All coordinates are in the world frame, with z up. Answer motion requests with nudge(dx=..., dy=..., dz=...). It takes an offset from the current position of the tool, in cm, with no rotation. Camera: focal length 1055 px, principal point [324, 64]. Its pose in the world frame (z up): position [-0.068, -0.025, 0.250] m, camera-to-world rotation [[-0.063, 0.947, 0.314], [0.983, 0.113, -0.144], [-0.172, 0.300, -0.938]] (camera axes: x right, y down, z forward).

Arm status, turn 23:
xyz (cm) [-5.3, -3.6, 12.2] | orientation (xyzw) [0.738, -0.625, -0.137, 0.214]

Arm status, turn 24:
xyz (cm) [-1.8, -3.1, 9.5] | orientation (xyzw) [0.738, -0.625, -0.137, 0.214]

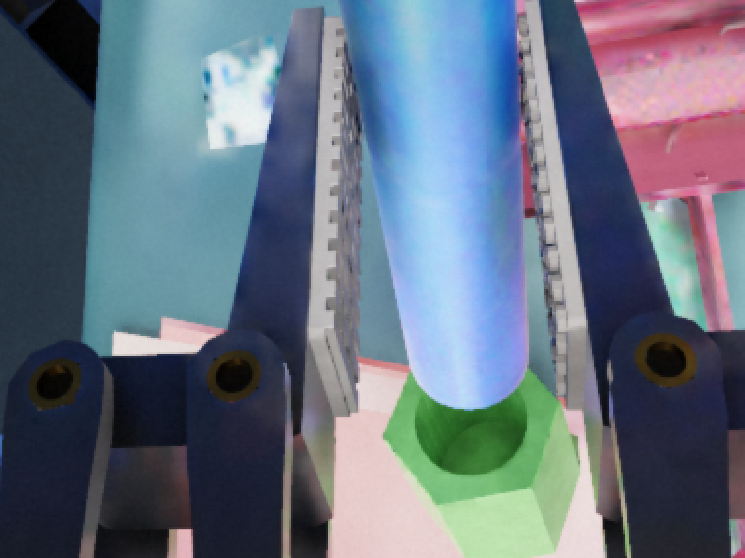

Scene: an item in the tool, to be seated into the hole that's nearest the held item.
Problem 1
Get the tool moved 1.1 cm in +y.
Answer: nudge(dx=0.0, dy=1.1, dz=0.0)
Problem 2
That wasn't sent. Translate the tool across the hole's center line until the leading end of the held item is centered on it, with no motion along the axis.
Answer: nudge(dx=0.2, dy=-0.4, dz=0.2)
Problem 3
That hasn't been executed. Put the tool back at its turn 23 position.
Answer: nudge(dx=-3.5, dy=-0.5, dz=2.7)
